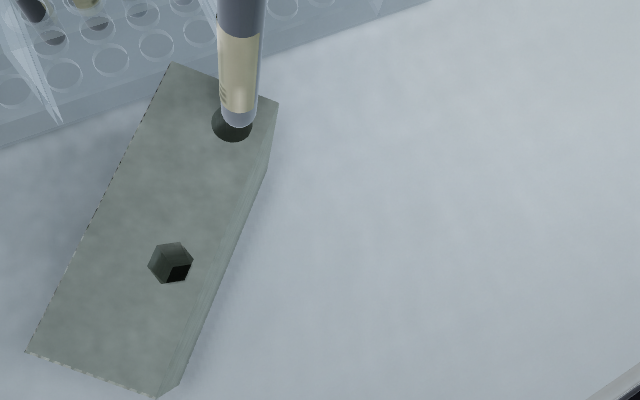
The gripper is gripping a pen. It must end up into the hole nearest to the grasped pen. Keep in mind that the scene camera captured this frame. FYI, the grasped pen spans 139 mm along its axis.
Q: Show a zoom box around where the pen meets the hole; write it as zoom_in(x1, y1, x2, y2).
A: zoom_in(160, 20, 310, 170)
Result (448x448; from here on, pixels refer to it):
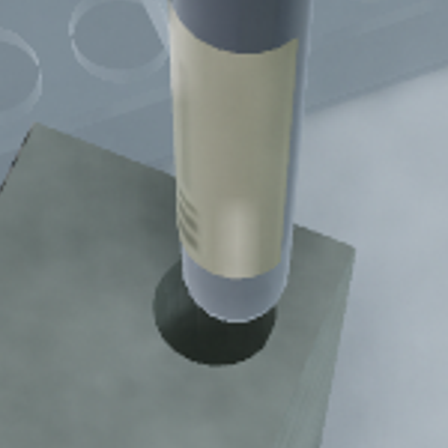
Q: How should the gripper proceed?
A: Tilt the pen's upper end 2.9° toward the viewer, pivoting on its bottom. Shift the pen 1.7 mm to the left and 1.5 mm toward the viewer. Then slide it straight in.
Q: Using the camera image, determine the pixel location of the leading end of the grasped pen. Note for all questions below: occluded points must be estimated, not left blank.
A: (235, 284)
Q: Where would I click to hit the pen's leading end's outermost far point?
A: (235, 241)
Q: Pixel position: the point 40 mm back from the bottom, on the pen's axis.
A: (241, 23)
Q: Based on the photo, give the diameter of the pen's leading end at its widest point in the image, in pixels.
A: 97 px
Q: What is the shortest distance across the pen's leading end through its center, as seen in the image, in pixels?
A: 85 px
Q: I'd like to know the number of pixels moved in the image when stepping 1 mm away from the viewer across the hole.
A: 9.8
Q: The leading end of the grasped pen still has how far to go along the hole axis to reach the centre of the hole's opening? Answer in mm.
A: 2.1 mm
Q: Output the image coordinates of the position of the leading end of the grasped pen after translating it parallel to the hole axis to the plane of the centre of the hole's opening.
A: (235, 293)
